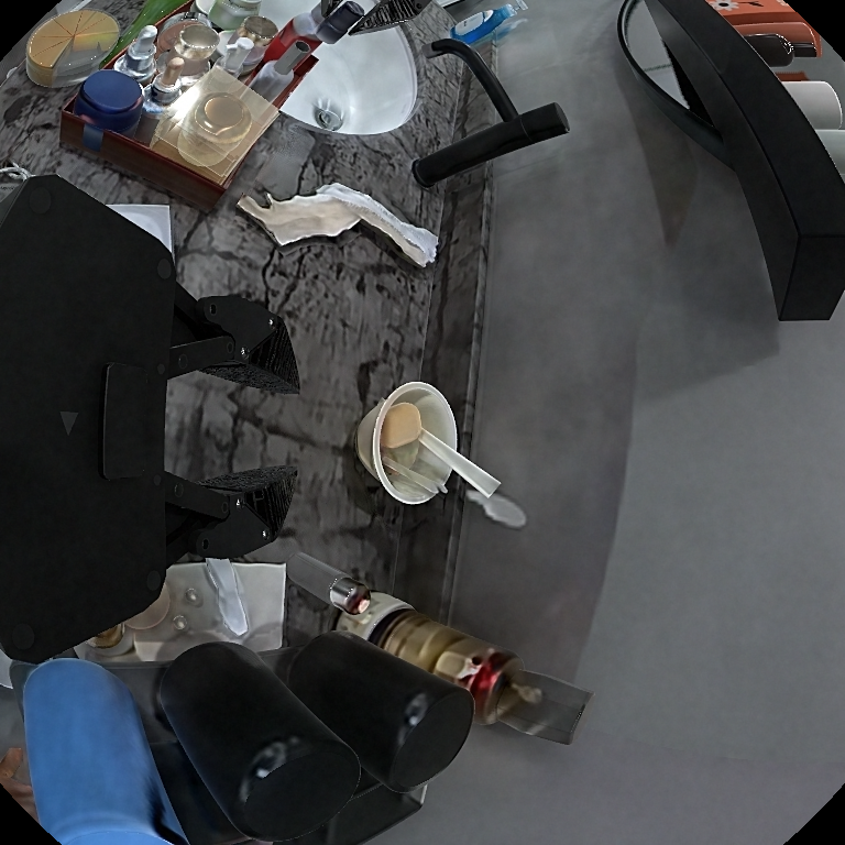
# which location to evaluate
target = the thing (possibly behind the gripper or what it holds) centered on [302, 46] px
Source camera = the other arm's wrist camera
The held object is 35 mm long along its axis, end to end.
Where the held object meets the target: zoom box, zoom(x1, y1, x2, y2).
zoom(250, 0, 370, 120)
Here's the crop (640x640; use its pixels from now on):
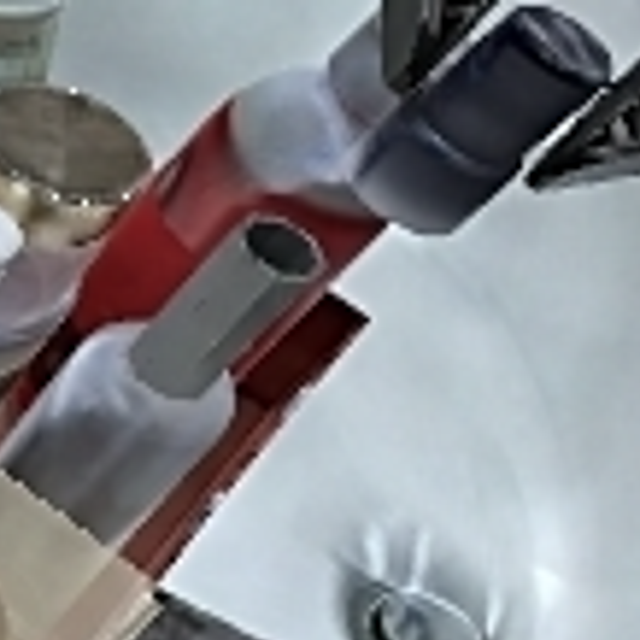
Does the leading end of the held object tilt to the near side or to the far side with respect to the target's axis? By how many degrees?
near side, 1 degree
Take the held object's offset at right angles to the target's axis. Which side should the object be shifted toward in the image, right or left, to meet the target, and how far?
Left, 7.3 mm
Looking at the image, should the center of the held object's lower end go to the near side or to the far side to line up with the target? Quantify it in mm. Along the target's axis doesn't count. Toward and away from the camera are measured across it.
far side, 1.3 mm
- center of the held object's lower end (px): (403, 189)
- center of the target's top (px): (281, 247)
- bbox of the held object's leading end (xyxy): [343, 144, 461, 236]
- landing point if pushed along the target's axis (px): (314, 276)
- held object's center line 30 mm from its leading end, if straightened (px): (542, 65)
